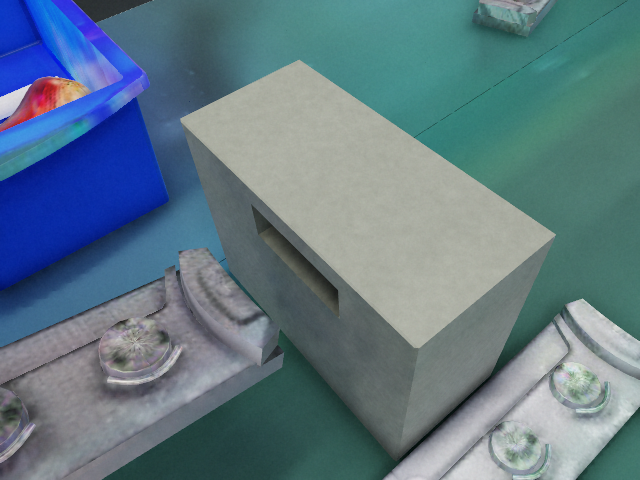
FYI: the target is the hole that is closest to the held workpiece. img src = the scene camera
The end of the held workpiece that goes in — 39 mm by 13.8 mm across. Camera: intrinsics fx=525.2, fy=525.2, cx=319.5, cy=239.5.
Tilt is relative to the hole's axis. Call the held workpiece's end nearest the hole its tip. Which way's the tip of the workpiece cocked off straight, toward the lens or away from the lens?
Away
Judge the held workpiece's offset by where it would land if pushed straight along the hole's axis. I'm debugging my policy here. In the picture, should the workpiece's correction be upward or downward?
Upward
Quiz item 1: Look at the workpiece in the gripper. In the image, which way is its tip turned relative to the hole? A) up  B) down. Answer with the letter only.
B
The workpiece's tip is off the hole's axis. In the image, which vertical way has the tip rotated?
Down
